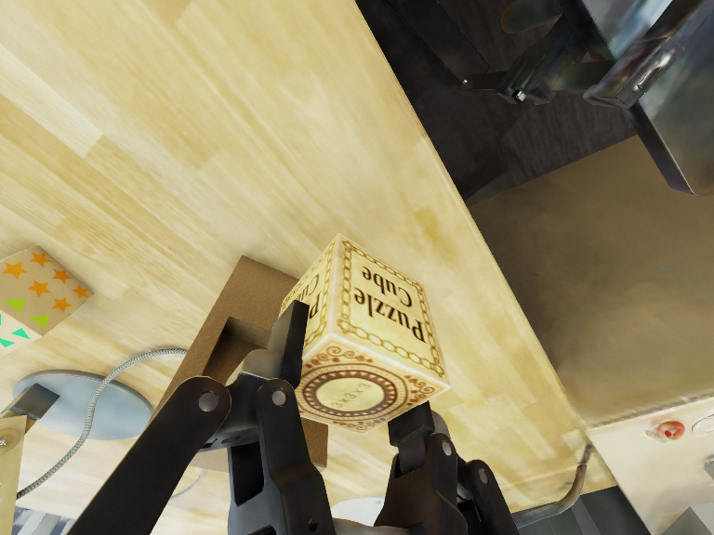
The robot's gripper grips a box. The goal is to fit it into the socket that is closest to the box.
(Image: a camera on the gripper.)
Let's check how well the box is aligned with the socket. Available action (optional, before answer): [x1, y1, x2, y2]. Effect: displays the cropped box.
[70, 175, 430, 535]
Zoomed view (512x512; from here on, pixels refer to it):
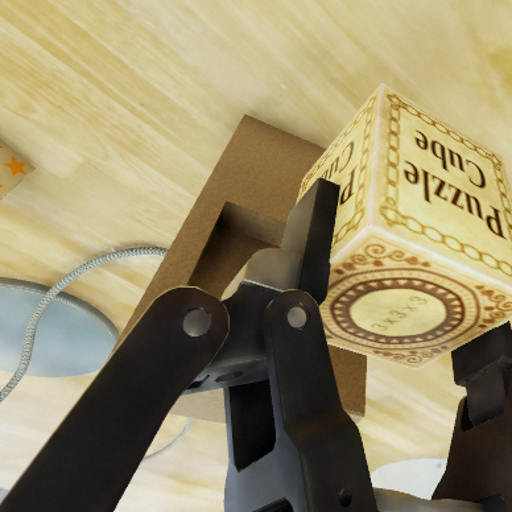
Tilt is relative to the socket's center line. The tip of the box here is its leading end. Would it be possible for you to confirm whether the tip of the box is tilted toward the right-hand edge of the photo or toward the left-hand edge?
It is tilted toward the left-hand edge.
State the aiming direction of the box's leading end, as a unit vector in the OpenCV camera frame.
[-0.59, 0.62, 0.51]
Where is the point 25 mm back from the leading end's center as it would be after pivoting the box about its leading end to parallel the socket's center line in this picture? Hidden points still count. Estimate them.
(387, 226)
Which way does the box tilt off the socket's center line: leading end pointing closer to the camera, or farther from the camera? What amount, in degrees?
3° farther
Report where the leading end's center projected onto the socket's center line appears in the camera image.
(307, 218)
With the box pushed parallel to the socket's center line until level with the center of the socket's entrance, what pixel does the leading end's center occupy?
(312, 320)
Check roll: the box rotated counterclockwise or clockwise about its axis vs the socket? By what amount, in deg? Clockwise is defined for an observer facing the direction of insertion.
1° counterclockwise
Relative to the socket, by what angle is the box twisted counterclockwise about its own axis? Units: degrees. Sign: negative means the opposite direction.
1
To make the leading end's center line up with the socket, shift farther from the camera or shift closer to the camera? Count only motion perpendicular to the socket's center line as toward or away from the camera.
farther
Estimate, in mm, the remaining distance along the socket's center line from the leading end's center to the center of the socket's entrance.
40 mm
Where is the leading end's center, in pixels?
(355, 267)
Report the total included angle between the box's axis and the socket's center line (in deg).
8
